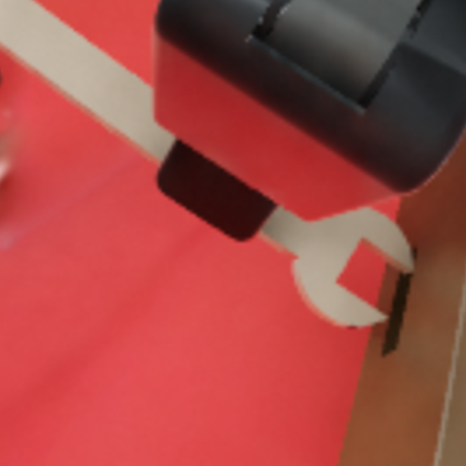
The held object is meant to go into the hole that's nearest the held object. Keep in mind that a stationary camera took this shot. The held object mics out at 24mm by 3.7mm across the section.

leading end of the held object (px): (396, 295)
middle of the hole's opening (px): (399, 300)
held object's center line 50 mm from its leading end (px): (188, 151)
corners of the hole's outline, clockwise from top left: (402, 257), (418, 245), (396, 348), (380, 359)
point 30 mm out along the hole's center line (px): (272, 228)
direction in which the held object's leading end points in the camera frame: [0.81, 0.58, 0.03]
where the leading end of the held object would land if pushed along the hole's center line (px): (401, 298)
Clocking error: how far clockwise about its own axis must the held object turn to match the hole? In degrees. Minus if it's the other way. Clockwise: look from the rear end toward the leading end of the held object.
-21
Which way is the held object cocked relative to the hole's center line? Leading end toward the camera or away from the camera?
toward
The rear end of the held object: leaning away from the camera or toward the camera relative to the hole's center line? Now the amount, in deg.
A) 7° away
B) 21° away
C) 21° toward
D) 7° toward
A
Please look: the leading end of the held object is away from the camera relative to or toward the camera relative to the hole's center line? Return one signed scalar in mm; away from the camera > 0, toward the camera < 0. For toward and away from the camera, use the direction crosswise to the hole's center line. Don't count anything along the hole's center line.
0
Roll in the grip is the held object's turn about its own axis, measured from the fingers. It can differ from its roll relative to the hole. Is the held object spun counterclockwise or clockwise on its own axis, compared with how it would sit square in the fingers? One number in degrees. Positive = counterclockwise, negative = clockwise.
-22
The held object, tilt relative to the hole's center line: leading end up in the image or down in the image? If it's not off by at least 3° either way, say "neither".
down
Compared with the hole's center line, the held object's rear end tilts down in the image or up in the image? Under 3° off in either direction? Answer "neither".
up
